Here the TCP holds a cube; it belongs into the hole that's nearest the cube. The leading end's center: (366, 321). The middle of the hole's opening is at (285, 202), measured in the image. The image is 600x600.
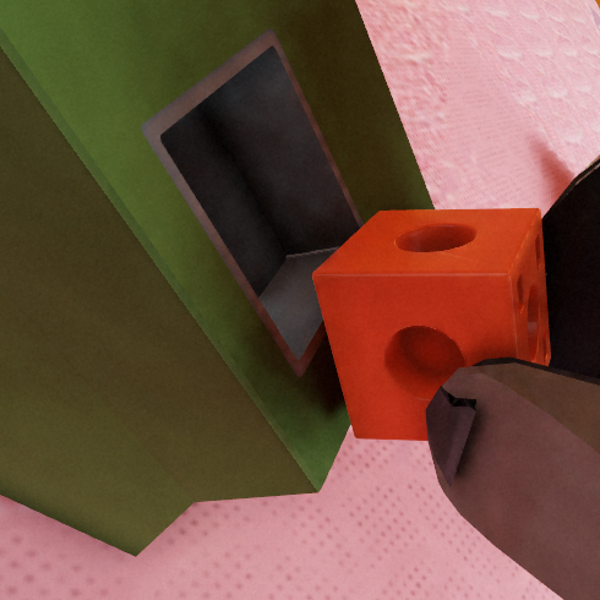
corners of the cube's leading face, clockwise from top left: (309, 272), (377, 209), (406, 356), (353, 440)
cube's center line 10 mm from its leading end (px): (449, 321)
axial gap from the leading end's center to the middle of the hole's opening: 4 mm
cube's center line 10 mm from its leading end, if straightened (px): (446, 310)
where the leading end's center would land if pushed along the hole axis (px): (337, 325)
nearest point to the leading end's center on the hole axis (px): (316, 196)

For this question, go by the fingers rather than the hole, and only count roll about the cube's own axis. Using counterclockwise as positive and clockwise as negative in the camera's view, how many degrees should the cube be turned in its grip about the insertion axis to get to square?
+7°

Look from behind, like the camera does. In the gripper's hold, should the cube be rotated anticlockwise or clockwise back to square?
It should be rotated anticlockwise by 7 degrees.

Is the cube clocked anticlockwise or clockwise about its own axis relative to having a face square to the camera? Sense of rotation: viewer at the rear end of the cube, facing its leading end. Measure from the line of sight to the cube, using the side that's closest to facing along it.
anticlockwise

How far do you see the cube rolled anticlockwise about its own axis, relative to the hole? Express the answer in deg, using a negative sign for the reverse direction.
-10

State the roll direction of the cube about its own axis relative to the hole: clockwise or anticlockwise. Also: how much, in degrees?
10° clockwise

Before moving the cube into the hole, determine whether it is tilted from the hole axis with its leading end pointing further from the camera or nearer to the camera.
nearer

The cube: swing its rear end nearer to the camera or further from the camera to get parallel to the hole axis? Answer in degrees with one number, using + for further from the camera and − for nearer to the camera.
-4

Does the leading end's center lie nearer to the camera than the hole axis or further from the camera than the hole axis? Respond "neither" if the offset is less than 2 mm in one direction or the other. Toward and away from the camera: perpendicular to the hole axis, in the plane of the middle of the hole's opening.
further
